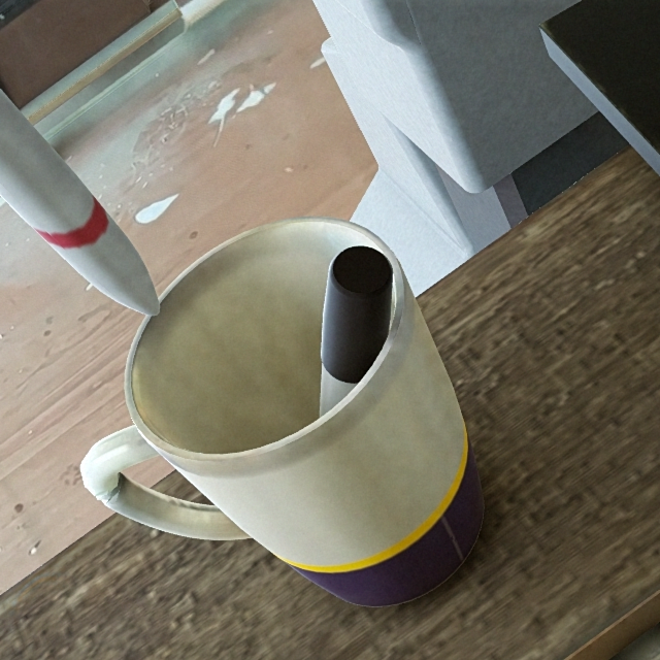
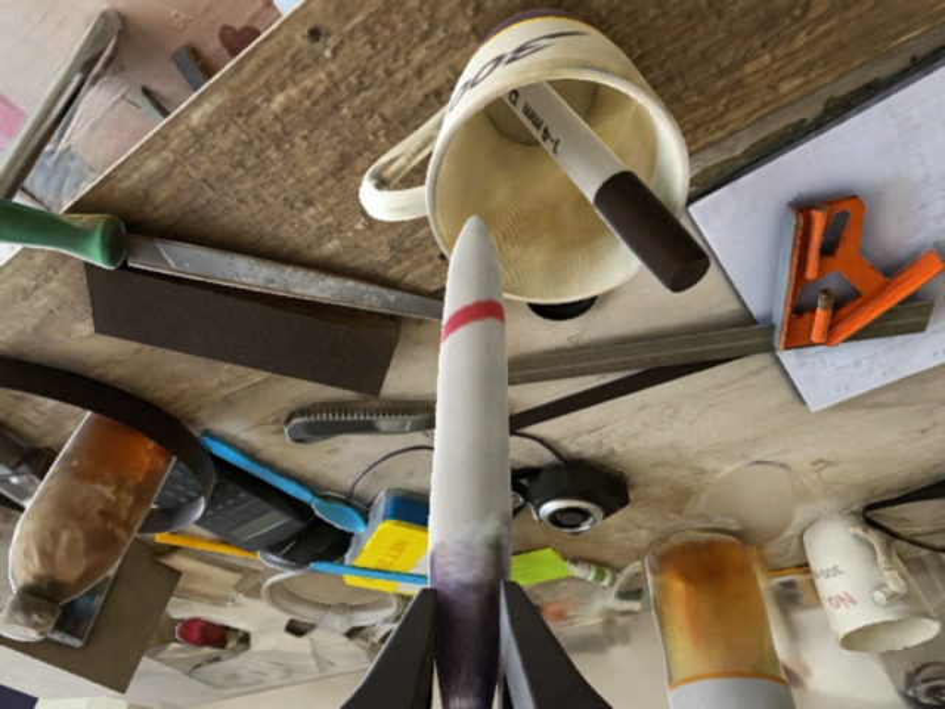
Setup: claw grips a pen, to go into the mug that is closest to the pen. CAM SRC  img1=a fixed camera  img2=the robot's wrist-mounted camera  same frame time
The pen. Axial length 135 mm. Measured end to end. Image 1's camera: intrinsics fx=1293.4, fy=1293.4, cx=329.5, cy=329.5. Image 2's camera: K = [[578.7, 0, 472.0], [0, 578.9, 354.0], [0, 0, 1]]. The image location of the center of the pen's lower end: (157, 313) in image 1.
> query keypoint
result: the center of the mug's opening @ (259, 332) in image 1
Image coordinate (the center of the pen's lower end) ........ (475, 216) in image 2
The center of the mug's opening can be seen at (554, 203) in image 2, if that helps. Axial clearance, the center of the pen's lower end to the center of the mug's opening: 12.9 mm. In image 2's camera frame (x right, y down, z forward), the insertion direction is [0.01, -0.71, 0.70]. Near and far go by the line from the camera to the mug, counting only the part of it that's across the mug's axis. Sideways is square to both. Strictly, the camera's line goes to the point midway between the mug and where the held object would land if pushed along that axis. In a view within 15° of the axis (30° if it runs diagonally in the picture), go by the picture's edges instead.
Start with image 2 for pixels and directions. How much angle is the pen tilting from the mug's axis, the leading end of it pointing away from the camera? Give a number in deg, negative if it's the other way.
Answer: -6
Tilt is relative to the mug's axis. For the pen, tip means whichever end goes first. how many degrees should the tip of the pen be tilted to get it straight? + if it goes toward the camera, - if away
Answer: -6°
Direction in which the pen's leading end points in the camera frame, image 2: [0.01, -0.78, 0.62]
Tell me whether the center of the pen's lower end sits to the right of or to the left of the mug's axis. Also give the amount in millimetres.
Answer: Left, 25 mm
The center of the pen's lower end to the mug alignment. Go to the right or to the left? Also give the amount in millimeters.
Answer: Right, 25 mm
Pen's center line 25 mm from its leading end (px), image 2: (474, 272)
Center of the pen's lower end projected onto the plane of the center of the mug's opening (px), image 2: (475, 195)
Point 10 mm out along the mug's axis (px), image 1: (244, 309)
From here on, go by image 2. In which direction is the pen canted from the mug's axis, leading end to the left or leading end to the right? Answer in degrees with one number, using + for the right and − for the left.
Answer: 1
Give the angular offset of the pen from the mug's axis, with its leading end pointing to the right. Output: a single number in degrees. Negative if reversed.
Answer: 1
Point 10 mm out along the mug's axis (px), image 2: (556, 219)
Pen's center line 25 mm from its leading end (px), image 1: (110, 262)
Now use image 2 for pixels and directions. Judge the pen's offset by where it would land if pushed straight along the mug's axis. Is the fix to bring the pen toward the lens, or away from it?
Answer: Away from the lens, 6 mm.
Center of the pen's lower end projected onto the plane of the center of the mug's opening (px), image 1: (178, 341)
